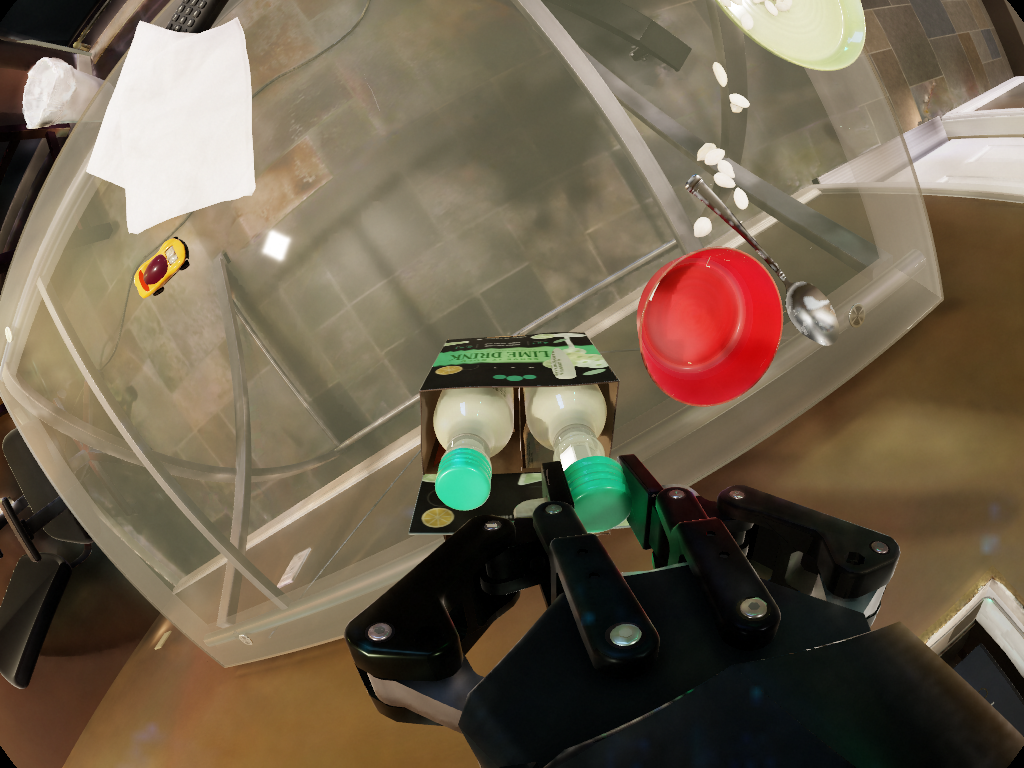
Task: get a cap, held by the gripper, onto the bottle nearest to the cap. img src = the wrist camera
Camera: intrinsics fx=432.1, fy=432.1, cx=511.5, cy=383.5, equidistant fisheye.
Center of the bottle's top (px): (584, 476)
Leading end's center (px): (591, 479)
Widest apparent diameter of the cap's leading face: 66 px
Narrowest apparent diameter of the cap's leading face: 45 px
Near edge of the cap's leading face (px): (584, 456)
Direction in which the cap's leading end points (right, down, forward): [-0.04, -0.53, 0.85]
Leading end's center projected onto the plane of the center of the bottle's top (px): (581, 447)
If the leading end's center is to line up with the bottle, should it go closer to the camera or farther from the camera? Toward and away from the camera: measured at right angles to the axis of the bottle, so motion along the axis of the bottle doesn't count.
Farther
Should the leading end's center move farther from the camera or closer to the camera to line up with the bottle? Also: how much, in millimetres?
Farther, 15.0 mm
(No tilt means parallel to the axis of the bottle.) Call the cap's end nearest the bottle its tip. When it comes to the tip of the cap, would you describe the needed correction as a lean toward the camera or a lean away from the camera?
Away
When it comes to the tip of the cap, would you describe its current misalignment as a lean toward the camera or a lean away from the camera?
Toward
